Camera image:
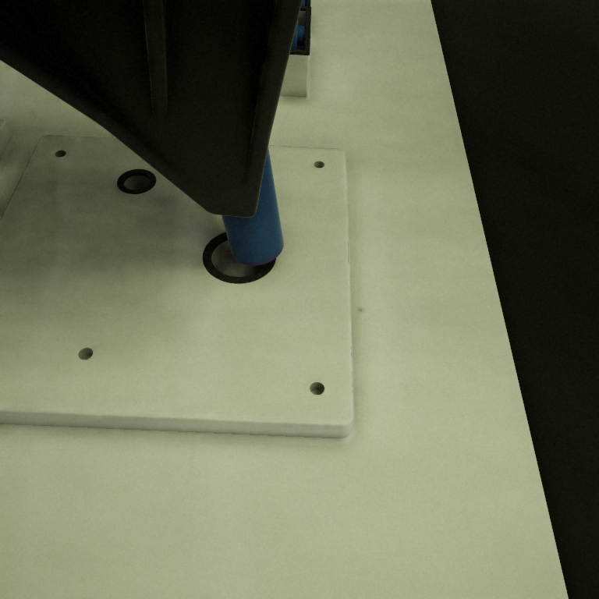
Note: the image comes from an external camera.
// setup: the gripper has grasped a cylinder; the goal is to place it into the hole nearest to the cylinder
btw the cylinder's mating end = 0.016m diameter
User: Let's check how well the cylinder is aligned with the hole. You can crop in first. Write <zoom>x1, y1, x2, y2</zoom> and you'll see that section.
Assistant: <zoom>160, 160, 340, 340</zoom>
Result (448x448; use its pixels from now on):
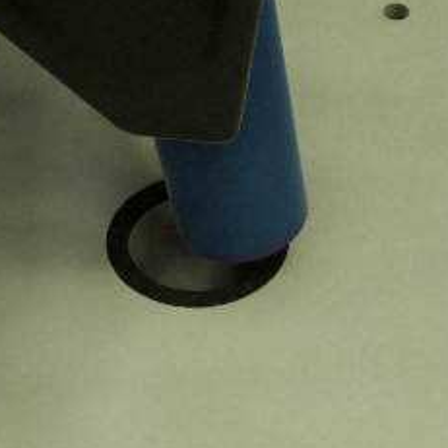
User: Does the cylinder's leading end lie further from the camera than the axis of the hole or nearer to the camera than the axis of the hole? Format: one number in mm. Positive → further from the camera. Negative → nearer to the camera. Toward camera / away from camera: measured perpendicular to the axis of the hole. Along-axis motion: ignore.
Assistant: -1
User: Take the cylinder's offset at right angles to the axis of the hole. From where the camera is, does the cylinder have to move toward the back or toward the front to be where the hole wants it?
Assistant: back
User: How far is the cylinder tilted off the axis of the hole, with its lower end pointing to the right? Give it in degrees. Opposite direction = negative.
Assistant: 8
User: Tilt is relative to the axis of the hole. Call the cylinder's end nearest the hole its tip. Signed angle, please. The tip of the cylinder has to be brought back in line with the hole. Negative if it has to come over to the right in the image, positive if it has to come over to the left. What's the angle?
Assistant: 8°
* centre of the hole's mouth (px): [197, 238]
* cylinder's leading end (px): [242, 216]
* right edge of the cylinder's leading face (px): [308, 207]
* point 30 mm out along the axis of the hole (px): [186, 45]
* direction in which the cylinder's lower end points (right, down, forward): [0.10, 0.63, 0.77]
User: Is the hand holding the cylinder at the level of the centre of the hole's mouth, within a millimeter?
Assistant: no
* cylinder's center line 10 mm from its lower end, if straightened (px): [241, 155]
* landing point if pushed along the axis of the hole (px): [243, 240]
